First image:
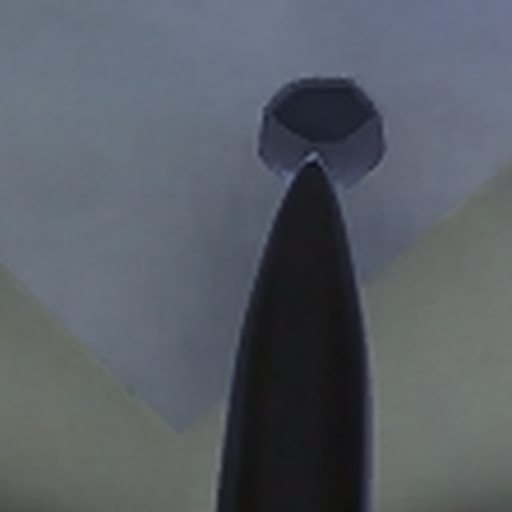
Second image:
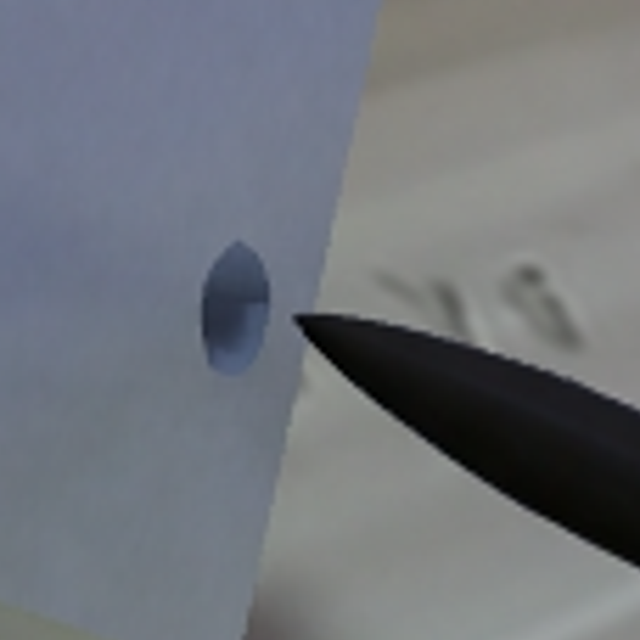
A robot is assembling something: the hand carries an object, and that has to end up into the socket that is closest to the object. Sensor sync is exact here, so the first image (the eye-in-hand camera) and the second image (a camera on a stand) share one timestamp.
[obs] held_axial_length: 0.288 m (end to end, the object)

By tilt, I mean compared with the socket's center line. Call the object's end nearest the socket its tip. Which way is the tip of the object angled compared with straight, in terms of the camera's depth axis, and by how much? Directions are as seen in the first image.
Toward the camera, 23°
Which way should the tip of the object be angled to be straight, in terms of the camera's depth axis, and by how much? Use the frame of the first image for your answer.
Away from the camera, 23°
